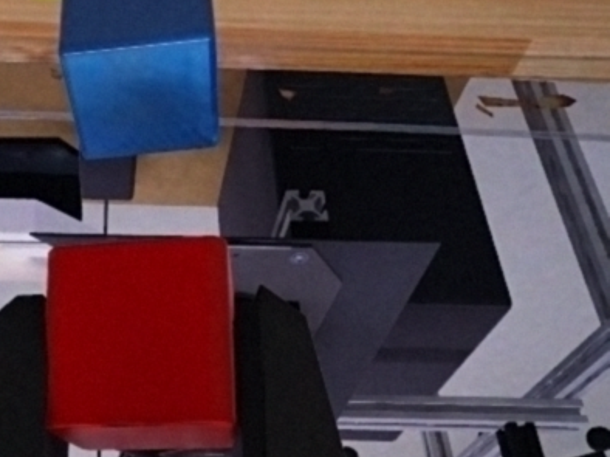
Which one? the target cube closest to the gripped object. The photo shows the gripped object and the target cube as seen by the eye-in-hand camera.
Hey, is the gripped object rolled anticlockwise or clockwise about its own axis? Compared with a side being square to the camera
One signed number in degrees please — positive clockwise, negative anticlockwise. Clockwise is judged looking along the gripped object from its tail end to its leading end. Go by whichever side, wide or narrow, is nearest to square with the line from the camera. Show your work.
Across its leading end, its midline runs from (65, 274) to (230, 264)
Square to the camera, that would run from (63, 270) to (230, 268)
So it's rolled about 8° anticlockwise
Answer: -8

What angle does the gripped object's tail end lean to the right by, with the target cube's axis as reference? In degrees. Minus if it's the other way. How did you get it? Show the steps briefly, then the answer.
Leading end at (146, 269)
20 mm back along its center line: (147, 380)
If it were straight, that would be at (148, 369)
The difference has a component of 0.8 px to the left
At about 6.0 px/mm, that's 0.8 / 6.0 = 0.1 mm
Its tail end leans asin(0.1 / 20) = 0° that way
Answer: 0

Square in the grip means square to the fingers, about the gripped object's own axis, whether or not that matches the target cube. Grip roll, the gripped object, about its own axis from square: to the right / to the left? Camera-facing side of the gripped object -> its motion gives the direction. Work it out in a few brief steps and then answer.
Across its leading end, its midline runs from (65, 274) to (230, 264)
Square in the fingers, that would run from (63, 271) to (230, 267)
So it's rolled about 6° to the left
Answer: left

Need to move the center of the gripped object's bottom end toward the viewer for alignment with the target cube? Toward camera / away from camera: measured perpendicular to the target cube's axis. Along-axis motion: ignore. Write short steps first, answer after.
Leading end at (146, 269), target cube at (143, 104)
Gap along the axis ≈ 36.1 mm
Pushed straight on, it lands at (144, 122)
Its miss has a component of 18.3 px away from the viewer
Scale that way ≈ 3.81 px/mm
Offset = 18.3 / 3.81 = 4.8 mm
Answer: yes

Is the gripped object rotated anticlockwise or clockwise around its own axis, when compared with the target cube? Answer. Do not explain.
anticlockwise

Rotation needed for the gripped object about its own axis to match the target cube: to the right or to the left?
right

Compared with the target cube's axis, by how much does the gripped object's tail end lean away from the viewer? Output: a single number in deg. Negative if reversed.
15

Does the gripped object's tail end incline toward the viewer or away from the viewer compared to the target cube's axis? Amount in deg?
away, 15°

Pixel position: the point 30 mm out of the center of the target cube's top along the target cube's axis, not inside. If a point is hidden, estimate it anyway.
(145, 225)

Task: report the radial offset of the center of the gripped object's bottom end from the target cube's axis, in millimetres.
4.8 mm
